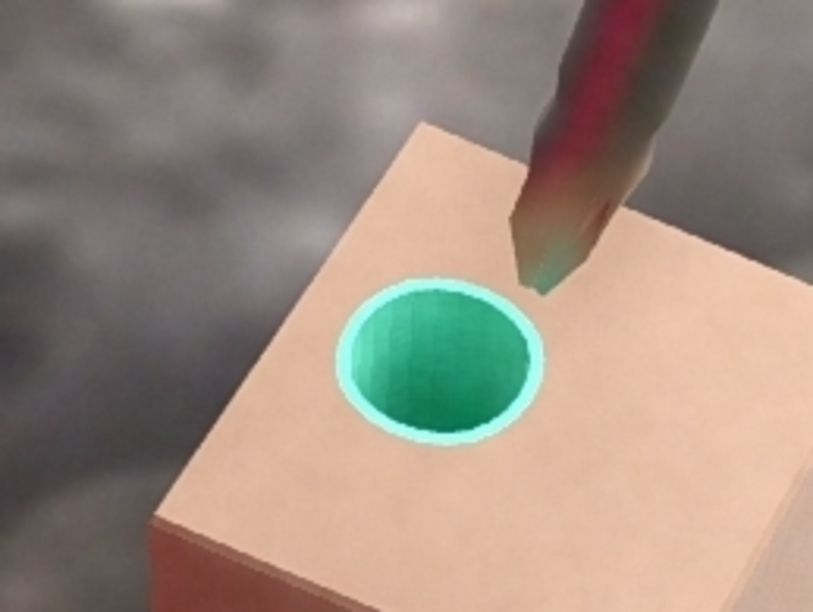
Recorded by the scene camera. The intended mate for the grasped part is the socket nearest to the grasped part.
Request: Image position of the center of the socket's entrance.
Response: (440, 360)

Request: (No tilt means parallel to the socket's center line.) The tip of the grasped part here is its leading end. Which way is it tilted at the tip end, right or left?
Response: left

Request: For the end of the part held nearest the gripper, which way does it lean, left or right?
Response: right

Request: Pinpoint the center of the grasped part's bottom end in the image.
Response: (534, 287)

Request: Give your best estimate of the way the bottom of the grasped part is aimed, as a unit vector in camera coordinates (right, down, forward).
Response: [-0.38, 0.56, 0.74]

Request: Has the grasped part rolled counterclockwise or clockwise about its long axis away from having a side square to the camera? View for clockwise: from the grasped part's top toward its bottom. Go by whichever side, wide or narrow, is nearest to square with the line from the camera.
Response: Clockwise

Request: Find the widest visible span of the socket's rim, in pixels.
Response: 182

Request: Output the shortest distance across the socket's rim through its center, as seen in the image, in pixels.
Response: 143

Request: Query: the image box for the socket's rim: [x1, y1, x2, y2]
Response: [348, 288, 530, 433]

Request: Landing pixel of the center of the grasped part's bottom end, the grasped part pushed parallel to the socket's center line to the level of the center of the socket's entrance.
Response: (525, 388)

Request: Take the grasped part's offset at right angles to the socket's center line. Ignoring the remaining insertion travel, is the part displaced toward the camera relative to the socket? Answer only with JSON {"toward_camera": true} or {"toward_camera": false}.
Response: {"toward_camera": true}

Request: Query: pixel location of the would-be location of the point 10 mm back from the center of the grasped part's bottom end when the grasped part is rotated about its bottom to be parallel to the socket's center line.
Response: (545, 173)

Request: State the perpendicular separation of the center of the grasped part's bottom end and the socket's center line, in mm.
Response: 5
